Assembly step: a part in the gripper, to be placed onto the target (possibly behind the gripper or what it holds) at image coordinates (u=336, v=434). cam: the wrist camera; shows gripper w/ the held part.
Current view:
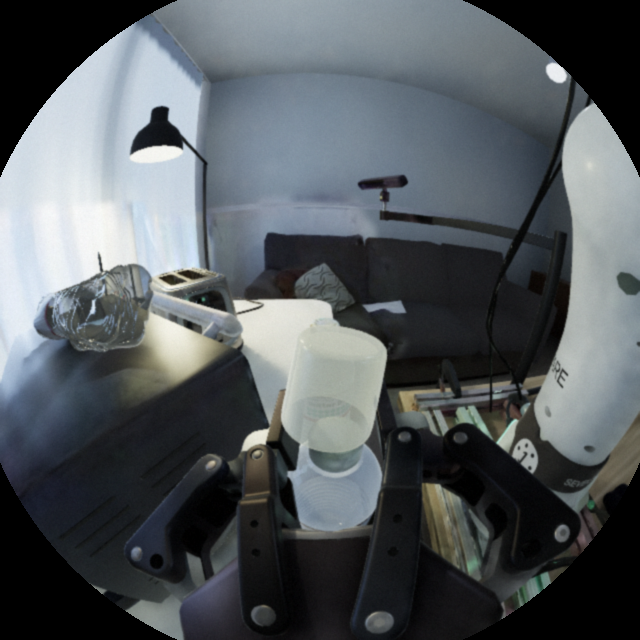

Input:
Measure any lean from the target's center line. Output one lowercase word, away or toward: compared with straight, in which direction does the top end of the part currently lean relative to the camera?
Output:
away
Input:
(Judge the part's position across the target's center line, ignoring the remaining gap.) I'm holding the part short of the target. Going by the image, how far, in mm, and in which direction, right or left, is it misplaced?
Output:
4.7 mm, left
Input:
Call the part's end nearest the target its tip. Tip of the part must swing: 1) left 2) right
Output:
2
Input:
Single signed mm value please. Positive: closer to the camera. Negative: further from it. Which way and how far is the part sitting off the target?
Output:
2.8
